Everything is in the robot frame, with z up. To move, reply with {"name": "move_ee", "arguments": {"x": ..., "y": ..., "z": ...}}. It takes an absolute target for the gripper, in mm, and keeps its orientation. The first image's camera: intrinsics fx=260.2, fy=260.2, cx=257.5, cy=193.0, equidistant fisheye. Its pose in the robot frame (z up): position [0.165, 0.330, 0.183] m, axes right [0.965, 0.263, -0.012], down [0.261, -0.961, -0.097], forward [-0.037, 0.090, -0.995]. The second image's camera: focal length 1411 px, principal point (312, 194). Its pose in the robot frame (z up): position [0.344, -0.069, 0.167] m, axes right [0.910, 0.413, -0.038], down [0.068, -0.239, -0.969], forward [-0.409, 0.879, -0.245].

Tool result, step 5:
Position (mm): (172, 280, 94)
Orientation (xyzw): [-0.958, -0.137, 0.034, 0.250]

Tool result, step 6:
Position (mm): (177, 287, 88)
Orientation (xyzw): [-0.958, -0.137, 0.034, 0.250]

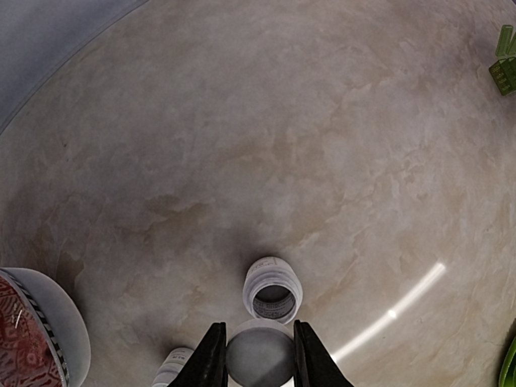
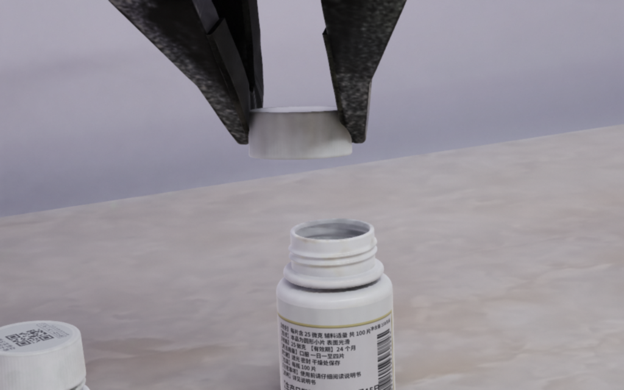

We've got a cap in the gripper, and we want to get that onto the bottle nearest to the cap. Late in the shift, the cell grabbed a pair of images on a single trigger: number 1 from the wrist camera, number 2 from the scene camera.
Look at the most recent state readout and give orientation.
[-0.958, -0.137, 0.034, 0.250]
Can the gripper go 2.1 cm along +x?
{"name": "move_ee", "arguments": {"x": 198, "y": 287, "z": 88}}
